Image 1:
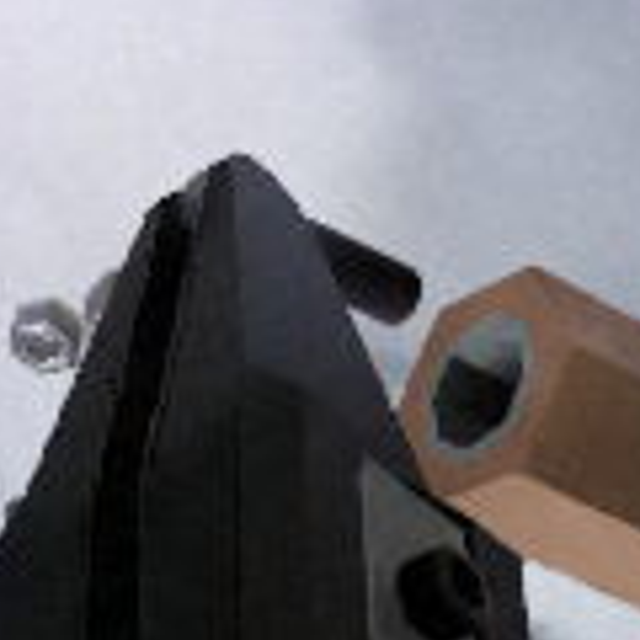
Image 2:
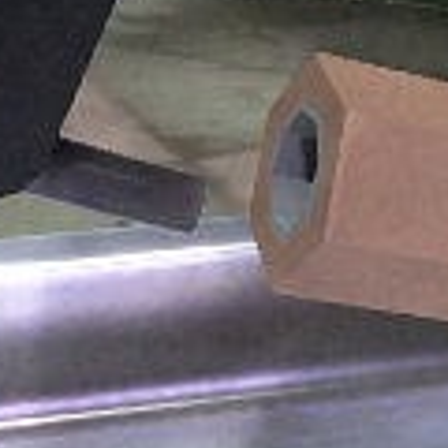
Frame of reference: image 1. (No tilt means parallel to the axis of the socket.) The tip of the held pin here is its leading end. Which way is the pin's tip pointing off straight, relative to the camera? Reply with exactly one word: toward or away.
away

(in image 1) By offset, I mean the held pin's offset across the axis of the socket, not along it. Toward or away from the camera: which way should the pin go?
Toward the camera

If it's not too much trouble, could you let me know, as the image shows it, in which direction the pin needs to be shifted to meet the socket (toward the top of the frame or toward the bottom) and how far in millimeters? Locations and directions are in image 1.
Toward the bottom of the frame, 3 mm

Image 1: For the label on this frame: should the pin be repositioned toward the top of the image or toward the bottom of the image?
Bottom

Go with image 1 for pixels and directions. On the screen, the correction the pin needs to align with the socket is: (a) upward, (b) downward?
(b) downward
